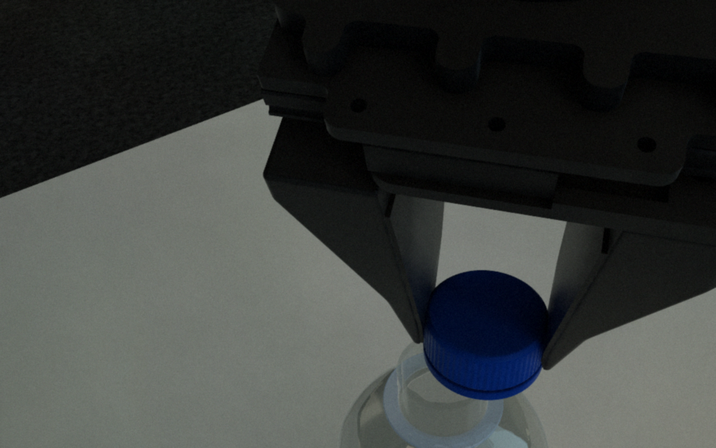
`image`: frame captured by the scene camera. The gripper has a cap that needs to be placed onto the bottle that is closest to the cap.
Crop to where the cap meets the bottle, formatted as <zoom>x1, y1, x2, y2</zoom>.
<zoom>340, 128, 660, 448</zoom>
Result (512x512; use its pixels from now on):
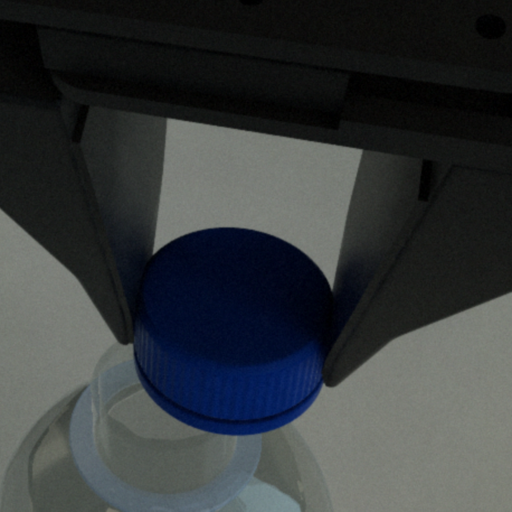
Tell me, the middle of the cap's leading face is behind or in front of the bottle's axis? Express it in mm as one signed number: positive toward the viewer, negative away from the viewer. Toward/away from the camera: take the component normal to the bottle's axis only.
-3.9
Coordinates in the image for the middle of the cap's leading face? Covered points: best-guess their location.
(228, 356)
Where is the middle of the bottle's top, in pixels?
(165, 386)
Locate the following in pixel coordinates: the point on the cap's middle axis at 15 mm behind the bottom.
(234, 293)
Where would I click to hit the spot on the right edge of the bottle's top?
(241, 392)
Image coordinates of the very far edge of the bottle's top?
(169, 327)
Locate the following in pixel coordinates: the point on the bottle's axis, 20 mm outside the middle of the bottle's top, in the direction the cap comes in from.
(167, 305)
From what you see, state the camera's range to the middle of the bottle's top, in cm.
19.2 cm
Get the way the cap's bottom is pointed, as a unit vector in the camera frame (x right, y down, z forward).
[0.05, 0.75, 0.66]
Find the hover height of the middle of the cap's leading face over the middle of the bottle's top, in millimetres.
3.9 mm
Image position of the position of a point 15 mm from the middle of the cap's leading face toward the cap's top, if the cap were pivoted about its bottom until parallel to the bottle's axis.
(233, 294)
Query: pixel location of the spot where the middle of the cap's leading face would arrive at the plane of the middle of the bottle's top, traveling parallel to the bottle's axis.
(227, 371)
